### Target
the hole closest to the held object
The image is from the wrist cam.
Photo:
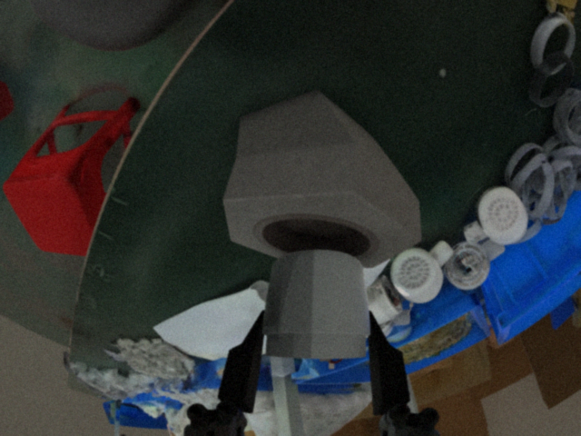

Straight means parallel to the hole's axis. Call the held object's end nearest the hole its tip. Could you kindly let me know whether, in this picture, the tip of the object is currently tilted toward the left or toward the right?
The tip is tilted toward the left.

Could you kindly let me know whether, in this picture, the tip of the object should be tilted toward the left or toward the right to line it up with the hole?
The tip should be tilted toward the right.

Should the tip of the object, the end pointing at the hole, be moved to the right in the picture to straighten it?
Yes

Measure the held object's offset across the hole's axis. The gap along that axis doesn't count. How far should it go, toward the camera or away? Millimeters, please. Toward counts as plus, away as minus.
+22.3 mm

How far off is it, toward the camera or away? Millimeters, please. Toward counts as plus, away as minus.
-22.3 mm

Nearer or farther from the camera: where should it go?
nearer

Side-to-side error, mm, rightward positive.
2.5 mm

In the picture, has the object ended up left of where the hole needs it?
No

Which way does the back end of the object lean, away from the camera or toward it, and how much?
Toward the camera, 4.3 degrees.

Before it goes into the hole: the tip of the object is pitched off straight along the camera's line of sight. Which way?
Away from the lens
